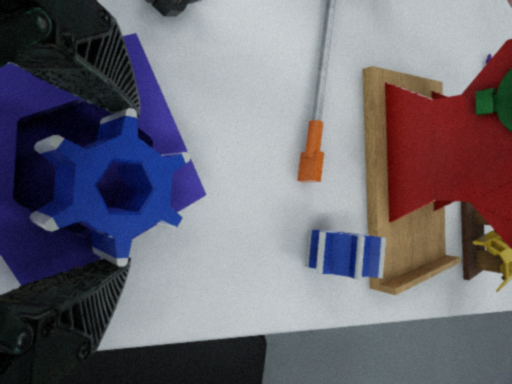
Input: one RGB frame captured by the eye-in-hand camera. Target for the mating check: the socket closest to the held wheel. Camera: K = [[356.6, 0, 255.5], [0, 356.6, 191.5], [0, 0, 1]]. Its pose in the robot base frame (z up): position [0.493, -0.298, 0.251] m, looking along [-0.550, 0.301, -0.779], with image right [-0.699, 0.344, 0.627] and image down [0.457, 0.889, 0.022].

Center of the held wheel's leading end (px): (101, 185)
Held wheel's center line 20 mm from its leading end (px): (114, 186)
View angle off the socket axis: 14°
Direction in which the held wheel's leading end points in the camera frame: [-0.65, -0.03, 0.76]
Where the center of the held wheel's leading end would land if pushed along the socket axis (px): (100, 185)
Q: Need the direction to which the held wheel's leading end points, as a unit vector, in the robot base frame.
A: [0.02, -0.02, -1.00]
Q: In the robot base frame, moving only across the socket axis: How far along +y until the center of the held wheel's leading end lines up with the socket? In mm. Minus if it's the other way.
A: -11
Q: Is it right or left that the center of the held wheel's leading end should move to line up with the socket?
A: Left
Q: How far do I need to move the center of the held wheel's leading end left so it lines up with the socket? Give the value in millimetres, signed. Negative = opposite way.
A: 5
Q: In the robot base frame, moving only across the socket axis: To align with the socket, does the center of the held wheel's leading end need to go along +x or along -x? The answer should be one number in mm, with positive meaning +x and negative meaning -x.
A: 0
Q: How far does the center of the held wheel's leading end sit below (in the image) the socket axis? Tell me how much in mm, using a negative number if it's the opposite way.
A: 10
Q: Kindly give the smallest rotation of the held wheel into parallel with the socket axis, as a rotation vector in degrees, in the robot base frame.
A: [1, 1, 0]
